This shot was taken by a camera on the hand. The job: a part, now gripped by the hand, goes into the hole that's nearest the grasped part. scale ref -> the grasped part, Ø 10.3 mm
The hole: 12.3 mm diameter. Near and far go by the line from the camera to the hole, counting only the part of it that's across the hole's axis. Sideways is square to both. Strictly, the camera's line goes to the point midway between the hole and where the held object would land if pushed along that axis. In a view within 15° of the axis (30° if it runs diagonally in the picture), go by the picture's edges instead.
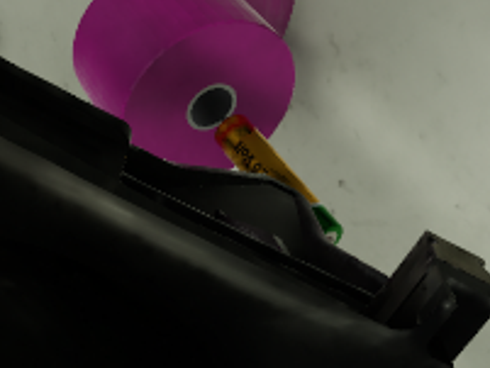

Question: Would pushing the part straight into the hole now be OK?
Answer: Not yet. Tilt the part's tail end 4° to the near side, pivoting on its leading end. Then push it straight in.

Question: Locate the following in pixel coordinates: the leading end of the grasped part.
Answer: (230, 129)

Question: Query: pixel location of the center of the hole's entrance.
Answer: (211, 107)

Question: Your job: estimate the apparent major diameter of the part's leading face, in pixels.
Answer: 40

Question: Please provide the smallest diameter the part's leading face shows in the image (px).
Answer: 25

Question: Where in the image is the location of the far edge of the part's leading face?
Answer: (238, 138)

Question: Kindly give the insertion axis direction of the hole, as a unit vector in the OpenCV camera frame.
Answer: [-0.46, -0.55, 0.69]

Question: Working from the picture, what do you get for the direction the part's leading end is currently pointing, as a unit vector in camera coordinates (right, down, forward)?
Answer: [-0.50, -0.58, 0.64]

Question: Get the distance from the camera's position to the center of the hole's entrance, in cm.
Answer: 23.0 cm

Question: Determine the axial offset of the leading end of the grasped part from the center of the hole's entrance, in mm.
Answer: 10

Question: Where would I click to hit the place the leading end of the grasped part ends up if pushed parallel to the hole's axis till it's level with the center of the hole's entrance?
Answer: (212, 106)
